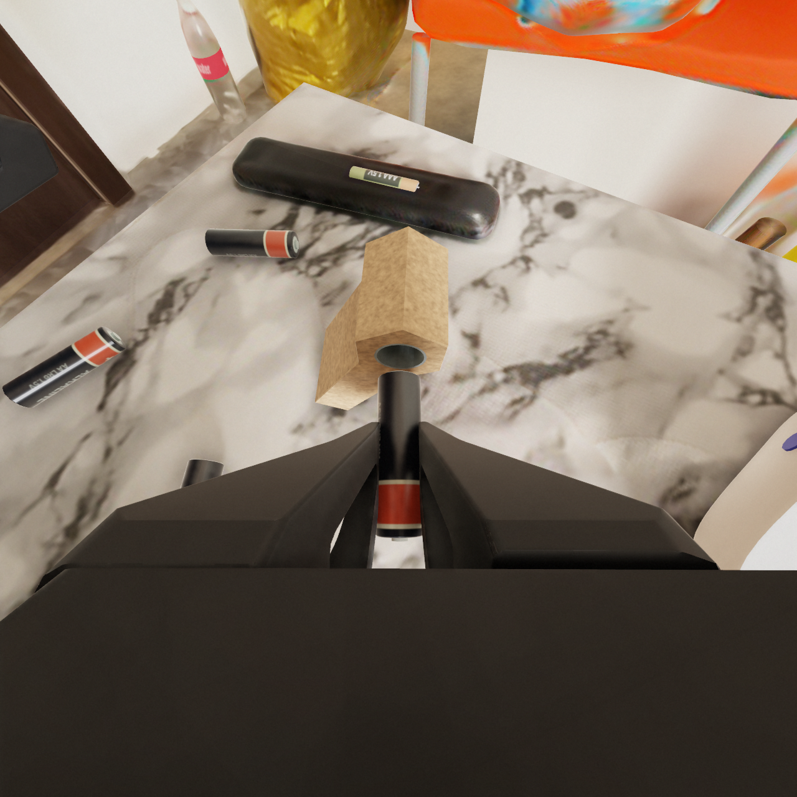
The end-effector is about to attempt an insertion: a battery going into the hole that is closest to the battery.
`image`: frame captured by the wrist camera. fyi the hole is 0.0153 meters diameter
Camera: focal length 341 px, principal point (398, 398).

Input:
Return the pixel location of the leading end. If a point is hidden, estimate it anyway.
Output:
(399, 378)
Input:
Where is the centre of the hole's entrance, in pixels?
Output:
(400, 357)
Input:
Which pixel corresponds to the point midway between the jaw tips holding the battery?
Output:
(399, 440)
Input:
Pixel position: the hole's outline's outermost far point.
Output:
(399, 368)
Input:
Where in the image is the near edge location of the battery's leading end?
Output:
(399, 369)
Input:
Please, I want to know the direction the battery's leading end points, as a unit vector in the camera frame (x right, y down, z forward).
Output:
[0.00, -0.95, 0.30]
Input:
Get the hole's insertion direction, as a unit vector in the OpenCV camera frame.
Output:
[0.05, -0.93, 0.37]
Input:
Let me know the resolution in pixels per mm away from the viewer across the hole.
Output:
1.5
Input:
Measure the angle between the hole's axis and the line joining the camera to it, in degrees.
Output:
61°
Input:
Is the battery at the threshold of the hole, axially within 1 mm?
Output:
no
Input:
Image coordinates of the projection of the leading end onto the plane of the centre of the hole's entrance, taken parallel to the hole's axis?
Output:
(399, 364)
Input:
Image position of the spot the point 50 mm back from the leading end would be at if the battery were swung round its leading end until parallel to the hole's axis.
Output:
(389, 541)
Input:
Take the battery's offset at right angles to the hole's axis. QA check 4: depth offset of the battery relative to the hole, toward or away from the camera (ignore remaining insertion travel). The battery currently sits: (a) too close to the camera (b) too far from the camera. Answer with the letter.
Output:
b
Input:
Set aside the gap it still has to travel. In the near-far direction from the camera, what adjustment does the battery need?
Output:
Move it nearer the camera.
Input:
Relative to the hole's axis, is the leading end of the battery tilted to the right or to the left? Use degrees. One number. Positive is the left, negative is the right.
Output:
3
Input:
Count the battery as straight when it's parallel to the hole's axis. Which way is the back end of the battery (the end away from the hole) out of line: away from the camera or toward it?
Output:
Away from the camera
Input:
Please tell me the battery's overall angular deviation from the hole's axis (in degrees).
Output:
5°
